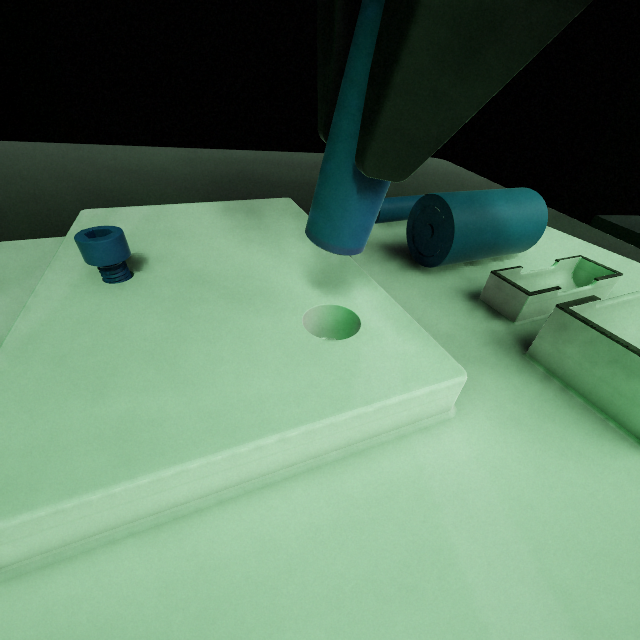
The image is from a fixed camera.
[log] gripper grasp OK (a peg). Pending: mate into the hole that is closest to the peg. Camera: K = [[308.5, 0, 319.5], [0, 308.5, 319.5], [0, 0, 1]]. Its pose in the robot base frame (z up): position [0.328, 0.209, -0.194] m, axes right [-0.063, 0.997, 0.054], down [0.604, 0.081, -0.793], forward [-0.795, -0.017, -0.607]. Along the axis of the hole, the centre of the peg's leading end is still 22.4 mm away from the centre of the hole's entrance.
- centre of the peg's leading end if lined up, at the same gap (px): (338, 248)
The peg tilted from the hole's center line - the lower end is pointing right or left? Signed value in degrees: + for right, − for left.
-12
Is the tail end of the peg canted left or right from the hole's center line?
right
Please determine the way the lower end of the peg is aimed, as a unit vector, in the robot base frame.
[-0.03, -0.21, -0.98]
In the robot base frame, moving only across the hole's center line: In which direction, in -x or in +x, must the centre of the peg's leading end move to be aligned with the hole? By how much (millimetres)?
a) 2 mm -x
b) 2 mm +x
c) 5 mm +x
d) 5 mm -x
c
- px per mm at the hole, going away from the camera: 2.1
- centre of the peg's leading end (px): (334, 240)
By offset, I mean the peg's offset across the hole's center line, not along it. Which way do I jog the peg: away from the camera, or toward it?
toward
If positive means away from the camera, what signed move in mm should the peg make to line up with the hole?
-5 mm
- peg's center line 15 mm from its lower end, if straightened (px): (339, 178)
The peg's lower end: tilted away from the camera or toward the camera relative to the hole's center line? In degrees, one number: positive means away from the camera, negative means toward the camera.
+2
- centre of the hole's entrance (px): (331, 320)
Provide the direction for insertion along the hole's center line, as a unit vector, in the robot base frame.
[0.00, 0.00, -1.00]
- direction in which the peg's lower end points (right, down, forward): [-0.26, 0.74, 0.62]
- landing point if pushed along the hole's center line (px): (328, 310)
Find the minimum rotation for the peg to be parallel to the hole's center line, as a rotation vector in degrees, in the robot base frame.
[12, -2, 0]
